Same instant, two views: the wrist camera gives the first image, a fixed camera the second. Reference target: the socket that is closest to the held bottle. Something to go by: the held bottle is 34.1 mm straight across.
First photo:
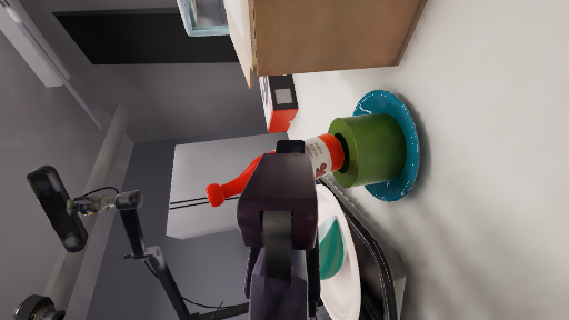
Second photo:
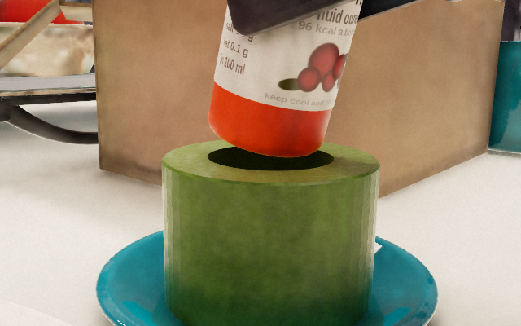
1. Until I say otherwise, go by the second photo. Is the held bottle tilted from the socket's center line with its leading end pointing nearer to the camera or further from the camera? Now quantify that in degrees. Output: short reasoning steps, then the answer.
If it were straight, the held bottle would be seen about 80° from end-on
It's seen about 72° from end-on
Its tail end leans 80 - 72 = 8° nearer to the camera, so its leading end points further from the camera
Final answer: further, 8°
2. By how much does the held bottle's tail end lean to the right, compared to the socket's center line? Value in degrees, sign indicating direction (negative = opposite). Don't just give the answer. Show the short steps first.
Leading end at [263, 138]
30 mm back along its center line: [287, 34]
If it were straight, that would be at [264, 31]
The difference has a component of 22.1 px to the right
At about 3.67 px/mm, that's 22.1 / 3.67 = 6.0 mm
Its tail end leans asin(6.0 / 30) = 12° that way, so its leading end points to the left
Final answer: 12
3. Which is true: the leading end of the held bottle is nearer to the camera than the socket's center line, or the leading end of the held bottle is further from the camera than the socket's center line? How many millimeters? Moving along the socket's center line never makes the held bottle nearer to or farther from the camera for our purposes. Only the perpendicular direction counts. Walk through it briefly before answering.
The second photo: leading end at [263, 138], socket at [270, 156]
The first photo: leading end at [333, 150], socket at [339, 153]
Let g be the gap along the axis, d the offset away from the second photo's camera, and s the offset to the right in the second photo
s ≈ -2.3 mm
In the second photo it looks 5.1 mm out along the axis: 0.98 g + 0.2 d = 5.1
In the first photo it looks -3.2 mm across the axis (down is positive): -0.98 d + 0.2 s = -3.2
Solving: g = 4.6 mm, d = 2.8 mm
Final answer: further, 2.8 mm
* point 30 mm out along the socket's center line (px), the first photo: [306, 158]
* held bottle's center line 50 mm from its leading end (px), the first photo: [282, 169]
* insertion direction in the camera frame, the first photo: [0.98, -0.14, 0.17]
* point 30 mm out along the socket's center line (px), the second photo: [272, 48]
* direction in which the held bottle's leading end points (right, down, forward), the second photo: [-0.21, 0.91, 0.36]
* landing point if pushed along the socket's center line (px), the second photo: [262, 154]
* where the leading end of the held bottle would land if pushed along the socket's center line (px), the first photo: [338, 149]
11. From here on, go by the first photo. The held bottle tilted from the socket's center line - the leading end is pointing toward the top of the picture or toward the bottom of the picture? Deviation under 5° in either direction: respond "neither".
up
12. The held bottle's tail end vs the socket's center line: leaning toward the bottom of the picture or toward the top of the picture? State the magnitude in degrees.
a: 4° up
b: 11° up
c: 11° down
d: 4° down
c
